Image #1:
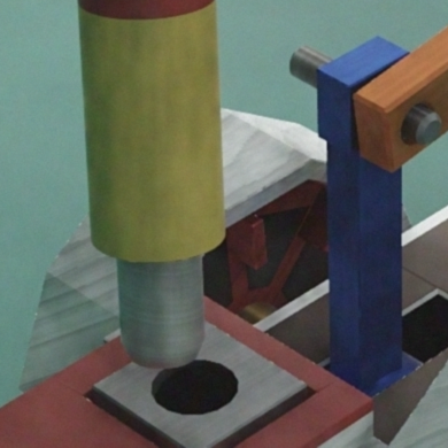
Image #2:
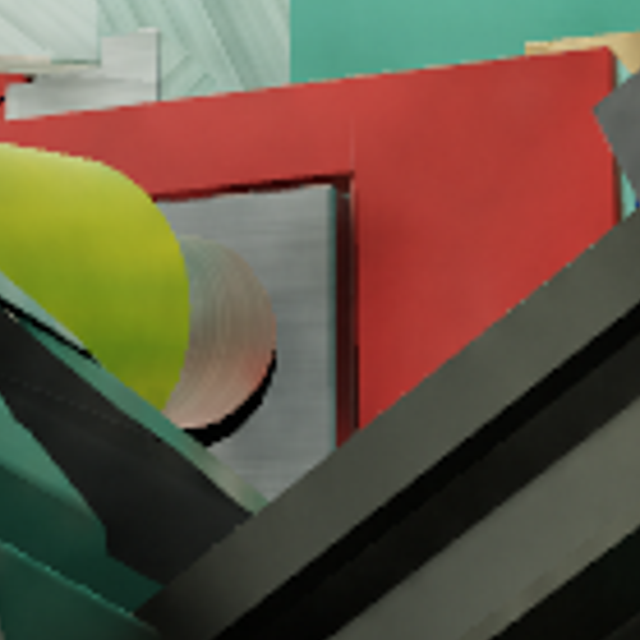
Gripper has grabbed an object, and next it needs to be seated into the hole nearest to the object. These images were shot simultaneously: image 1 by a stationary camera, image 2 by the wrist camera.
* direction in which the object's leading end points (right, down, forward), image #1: [0.04, 0.93, 0.37]
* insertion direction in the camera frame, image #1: [0.05, 0.81, 0.58]
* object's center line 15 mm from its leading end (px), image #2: [100, 322]
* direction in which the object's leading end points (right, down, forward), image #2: [0.53, 0.08, 0.85]
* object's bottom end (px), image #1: [163, 354]
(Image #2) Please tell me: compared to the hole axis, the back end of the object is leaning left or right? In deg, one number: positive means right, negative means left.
-10
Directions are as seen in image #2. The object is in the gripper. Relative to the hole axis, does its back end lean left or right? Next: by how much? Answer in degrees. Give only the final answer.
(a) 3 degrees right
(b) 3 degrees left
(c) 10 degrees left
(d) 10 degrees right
c
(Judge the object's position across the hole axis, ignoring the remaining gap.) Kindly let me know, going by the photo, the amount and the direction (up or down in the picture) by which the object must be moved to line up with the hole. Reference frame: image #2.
Up, 1.1 mm
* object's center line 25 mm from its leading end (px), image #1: [157, 214]
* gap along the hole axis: 9.7 mm
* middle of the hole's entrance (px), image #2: [185, 358]
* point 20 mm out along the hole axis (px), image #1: [189, 292]
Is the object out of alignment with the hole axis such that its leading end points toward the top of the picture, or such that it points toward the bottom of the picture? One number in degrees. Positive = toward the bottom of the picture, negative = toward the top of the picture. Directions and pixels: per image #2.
-10
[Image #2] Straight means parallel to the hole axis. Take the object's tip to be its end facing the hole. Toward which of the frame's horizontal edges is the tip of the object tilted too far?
Toward the top edge
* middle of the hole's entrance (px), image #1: [194, 387]
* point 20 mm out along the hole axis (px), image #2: [85, 292]
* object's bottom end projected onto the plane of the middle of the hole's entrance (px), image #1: [166, 399]
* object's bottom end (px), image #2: [207, 334]
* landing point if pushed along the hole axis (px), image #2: [252, 365]
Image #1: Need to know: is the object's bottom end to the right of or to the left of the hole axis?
left
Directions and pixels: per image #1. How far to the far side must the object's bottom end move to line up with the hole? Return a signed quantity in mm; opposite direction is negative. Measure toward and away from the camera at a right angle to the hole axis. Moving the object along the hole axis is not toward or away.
+2.8
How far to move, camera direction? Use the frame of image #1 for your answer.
2.8 mm away from the camera.
